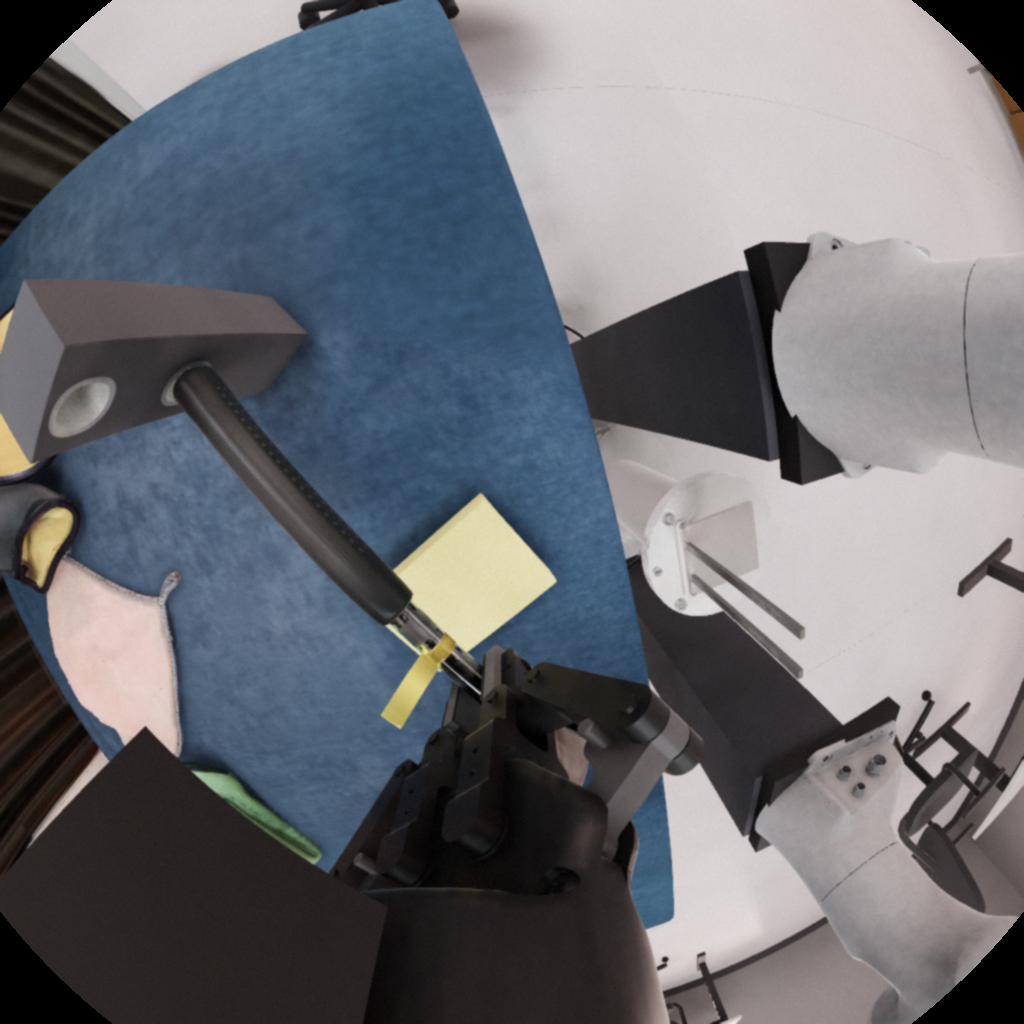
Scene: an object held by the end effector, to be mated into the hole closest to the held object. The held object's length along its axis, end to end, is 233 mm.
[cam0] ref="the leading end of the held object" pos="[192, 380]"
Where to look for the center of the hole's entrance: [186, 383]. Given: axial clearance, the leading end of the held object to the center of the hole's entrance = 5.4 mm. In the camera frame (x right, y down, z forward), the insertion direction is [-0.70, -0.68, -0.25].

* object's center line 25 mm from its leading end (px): [223, 420]
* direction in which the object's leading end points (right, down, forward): [-0.68, -0.71, -0.15]
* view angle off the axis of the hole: 63°

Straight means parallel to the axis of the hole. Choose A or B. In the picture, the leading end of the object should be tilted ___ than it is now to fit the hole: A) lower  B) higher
A

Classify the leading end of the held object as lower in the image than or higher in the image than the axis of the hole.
higher

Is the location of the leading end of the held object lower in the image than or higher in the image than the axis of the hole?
higher

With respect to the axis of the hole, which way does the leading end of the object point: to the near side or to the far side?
far side

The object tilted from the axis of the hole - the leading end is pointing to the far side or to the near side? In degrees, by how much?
5° to the far side

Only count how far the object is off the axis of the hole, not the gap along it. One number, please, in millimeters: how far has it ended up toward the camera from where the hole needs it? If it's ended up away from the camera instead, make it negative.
+8.9 mm
